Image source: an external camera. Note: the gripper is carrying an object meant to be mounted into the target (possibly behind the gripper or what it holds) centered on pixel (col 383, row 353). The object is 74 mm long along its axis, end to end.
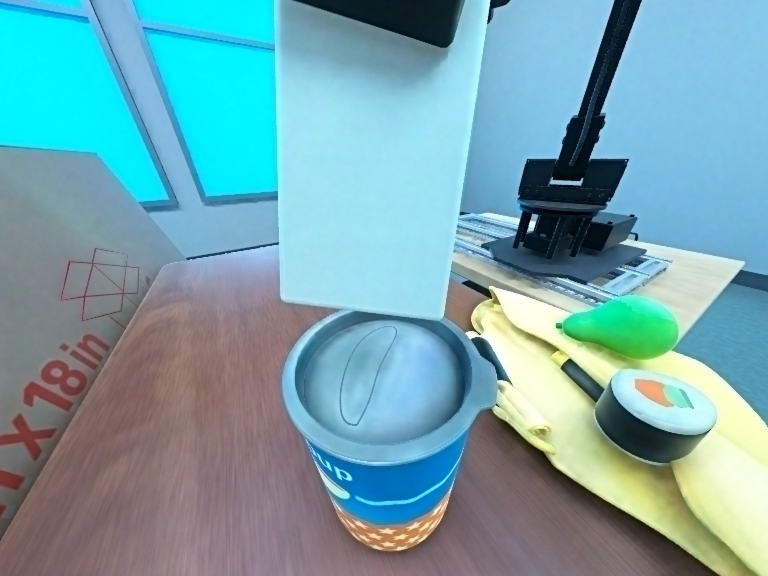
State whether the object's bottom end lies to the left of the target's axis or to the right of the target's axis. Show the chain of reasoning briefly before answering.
Bottom at [370, 278], target at [383, 353]
Gap along the axis ≈ 29.3 mm
Pushed straight in, it lands at [374, 353]
Its miss has a component of 8.6 px to the left
Scale that way ≈ 2.88 px/mm
Offset = 8.6 / 2.88 = 3.0 mm
Final answer: left
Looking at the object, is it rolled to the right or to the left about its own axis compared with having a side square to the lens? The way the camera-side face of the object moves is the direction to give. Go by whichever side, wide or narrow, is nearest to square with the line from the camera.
left
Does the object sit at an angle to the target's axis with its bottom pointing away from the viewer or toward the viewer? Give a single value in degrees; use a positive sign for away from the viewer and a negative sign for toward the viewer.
+1
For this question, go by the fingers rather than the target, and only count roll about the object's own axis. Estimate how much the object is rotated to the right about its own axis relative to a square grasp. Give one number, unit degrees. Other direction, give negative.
-2
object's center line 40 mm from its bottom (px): [383, 101]
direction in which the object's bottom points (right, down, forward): [-0.09, 0.86, 0.49]
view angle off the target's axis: 45°
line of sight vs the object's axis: 62°
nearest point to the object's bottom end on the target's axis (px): [380, 277]
